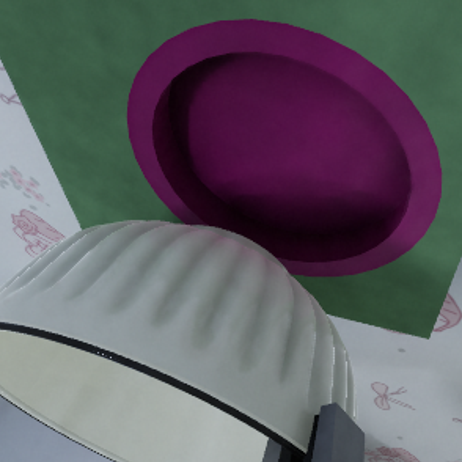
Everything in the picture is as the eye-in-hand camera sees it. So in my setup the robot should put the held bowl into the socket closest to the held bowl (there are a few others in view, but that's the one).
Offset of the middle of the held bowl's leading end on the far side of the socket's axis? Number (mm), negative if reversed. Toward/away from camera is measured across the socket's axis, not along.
32.9

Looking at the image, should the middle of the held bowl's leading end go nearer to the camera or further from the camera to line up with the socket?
Nearer

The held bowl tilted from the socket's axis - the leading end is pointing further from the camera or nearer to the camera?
Nearer

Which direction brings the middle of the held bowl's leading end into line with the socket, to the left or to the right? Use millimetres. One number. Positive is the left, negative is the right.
-1.4

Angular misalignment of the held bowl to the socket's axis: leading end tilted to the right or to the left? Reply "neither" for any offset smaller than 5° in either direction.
neither

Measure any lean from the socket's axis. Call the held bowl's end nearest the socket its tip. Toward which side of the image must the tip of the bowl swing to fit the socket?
Left
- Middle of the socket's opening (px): [275, 175]
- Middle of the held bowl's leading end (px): [229, 272]
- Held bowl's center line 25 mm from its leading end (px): [199, 334]
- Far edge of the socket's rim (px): [245, 246]
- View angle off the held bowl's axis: 60°
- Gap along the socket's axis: 16.5 mm
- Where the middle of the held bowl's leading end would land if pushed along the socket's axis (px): [245, 235]
